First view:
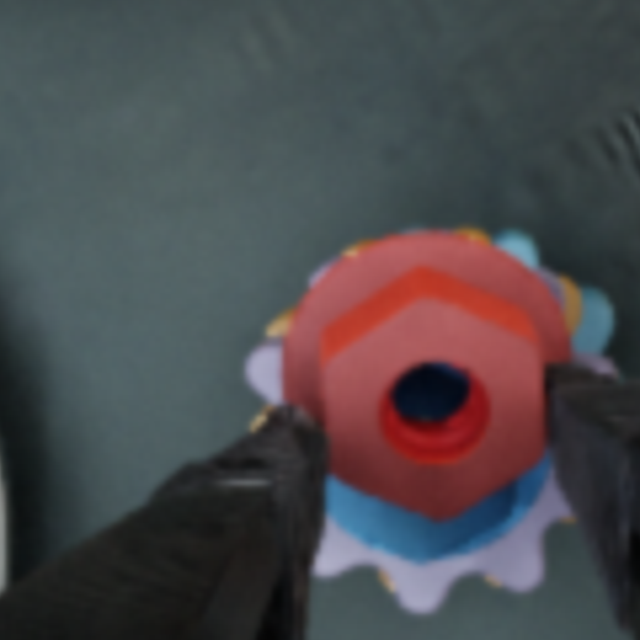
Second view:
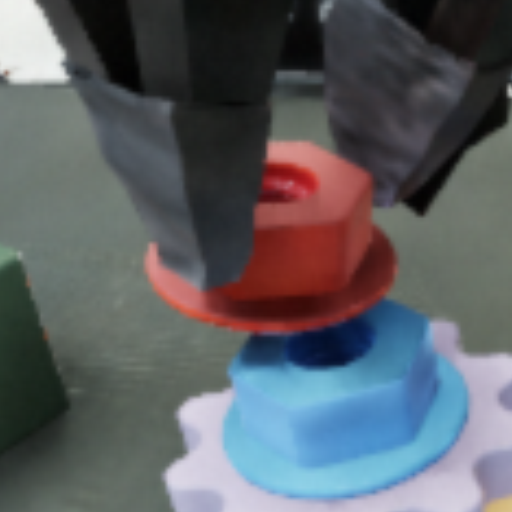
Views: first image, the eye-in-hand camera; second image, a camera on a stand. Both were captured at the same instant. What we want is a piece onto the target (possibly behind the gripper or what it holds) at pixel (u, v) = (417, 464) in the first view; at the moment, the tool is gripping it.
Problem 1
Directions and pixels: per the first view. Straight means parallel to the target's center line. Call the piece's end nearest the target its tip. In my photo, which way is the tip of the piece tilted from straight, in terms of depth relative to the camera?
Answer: Toward the camera
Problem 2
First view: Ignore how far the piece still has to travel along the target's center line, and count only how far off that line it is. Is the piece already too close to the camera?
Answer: Yes
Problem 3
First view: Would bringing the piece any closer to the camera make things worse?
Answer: Yes
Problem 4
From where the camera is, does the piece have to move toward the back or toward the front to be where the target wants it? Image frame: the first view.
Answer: back
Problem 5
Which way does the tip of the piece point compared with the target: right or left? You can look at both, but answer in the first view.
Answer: Left
